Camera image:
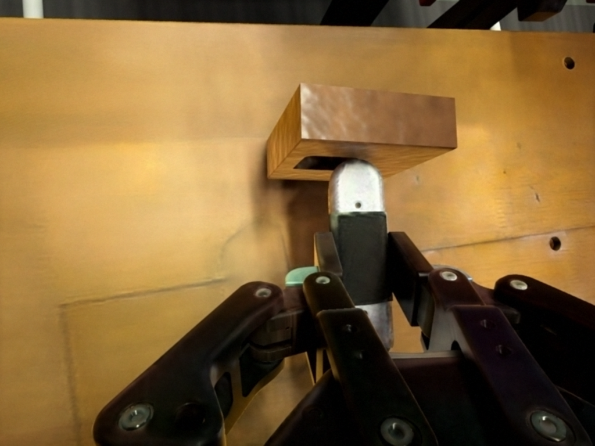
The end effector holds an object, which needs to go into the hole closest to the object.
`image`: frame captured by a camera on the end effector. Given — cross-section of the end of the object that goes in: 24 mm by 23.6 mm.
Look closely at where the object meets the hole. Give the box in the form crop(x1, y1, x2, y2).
crop(250, 100, 510, 360)
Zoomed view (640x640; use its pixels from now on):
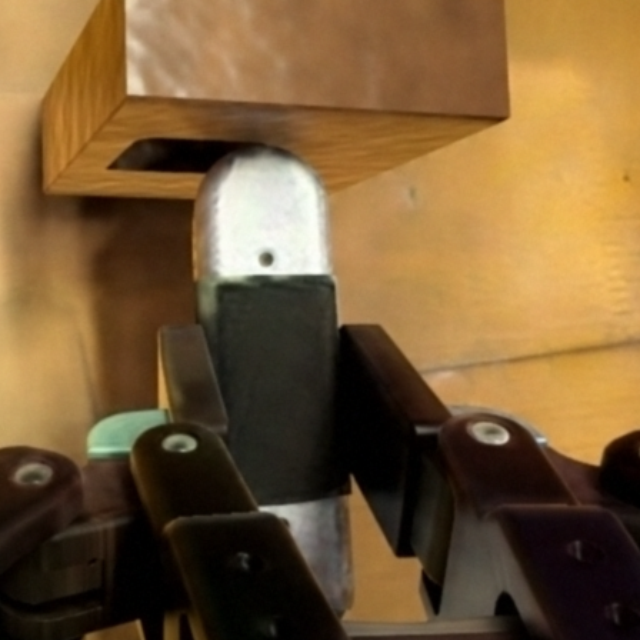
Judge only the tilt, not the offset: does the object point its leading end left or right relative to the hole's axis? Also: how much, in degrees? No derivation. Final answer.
left, 1 degree
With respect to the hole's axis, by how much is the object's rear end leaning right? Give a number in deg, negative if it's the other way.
1
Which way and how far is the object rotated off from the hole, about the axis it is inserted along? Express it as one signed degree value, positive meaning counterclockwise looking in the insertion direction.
+18°
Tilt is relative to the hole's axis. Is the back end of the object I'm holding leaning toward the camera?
Yes.
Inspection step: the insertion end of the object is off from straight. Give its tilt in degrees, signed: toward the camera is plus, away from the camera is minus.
-5°
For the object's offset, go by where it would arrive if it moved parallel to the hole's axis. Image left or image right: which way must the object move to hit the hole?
Image left
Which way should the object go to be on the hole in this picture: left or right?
left
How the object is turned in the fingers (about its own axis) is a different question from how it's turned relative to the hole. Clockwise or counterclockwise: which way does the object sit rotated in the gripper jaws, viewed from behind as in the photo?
Counterclockwise
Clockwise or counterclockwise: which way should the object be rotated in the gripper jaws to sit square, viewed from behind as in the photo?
Clockwise
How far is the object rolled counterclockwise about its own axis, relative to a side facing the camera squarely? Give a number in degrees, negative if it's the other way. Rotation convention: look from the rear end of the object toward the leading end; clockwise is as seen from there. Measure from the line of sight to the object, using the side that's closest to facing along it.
-6
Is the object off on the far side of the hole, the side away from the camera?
No
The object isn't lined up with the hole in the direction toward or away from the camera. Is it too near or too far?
Too near
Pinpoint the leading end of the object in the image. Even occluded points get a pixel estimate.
(253, 161)
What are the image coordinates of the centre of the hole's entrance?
(185, 157)
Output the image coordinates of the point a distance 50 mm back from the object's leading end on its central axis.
(268, 430)
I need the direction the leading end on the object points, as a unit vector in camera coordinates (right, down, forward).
[-0.03, -0.98, 0.18]
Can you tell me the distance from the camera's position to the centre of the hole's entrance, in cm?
18.3 cm
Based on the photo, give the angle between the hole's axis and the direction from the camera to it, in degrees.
76 degrees
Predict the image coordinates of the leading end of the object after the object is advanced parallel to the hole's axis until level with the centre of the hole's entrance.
(253, 151)
